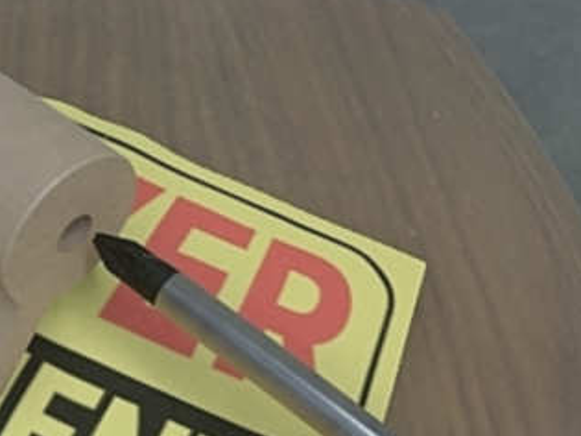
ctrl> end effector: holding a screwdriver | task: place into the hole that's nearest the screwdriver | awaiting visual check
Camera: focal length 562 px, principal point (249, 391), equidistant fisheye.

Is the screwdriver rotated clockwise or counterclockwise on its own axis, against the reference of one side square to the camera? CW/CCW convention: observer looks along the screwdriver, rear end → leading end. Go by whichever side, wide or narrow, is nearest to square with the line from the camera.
counterclockwise
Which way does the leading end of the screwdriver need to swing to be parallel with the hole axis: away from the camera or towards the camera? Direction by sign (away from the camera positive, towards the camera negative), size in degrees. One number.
-3
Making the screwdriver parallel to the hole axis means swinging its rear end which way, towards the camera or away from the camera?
away
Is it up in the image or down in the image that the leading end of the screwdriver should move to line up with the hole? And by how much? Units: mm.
down, 1.6 mm
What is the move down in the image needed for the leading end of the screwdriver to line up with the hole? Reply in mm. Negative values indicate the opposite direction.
1.6
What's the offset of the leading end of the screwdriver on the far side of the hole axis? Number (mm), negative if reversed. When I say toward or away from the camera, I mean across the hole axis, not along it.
0.8
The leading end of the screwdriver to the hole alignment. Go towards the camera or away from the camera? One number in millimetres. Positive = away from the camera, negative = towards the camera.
-0.8
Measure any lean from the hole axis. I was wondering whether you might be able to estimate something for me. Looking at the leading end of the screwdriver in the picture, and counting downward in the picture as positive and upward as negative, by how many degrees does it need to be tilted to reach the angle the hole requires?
-2°
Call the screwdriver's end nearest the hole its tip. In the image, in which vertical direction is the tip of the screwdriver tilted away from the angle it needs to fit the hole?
Down
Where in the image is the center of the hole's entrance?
(74, 234)
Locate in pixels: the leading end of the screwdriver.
(96, 236)
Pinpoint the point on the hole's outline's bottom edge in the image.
(60, 252)
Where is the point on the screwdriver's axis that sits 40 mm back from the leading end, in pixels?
(325, 409)
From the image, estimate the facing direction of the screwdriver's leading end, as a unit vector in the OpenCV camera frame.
[-0.79, -0.61, 0.13]
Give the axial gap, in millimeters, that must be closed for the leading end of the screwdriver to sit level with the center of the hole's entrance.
2.5 mm
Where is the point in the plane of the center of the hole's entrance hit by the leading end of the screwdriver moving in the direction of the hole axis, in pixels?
(84, 227)
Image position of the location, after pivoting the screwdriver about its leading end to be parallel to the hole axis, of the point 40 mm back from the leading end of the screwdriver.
(318, 418)
